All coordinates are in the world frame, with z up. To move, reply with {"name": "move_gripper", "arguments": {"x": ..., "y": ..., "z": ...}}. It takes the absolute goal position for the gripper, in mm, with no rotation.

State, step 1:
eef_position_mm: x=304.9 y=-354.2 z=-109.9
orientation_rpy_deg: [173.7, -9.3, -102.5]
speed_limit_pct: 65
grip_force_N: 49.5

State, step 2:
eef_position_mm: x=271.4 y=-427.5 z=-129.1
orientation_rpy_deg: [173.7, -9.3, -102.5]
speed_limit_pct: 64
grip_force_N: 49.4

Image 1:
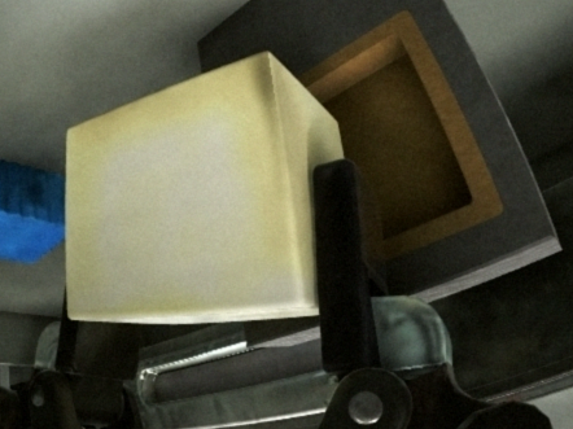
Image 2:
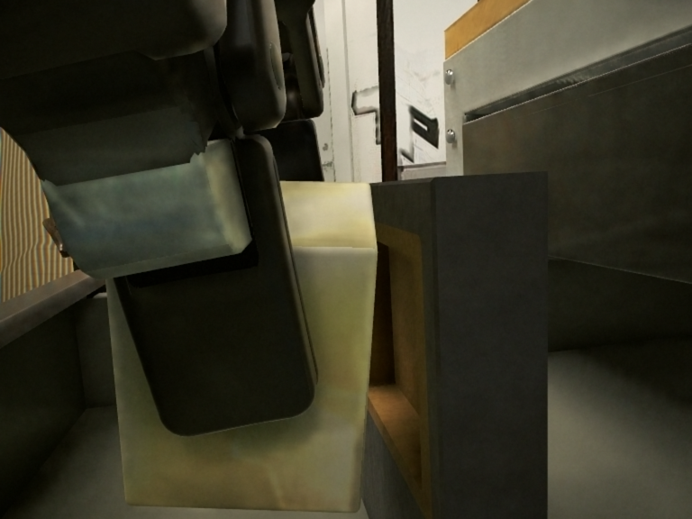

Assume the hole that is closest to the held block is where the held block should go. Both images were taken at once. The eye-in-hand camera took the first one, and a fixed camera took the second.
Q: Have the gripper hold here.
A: {"name": "move_gripper", "arguments": {"x": 271.4, "y": -427.5, "z": -129.1}}

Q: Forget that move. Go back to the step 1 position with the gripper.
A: {"name": "move_gripper", "arguments": {"x": 304.9, "y": -354.2, "z": -109.9}}

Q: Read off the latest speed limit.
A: 64%
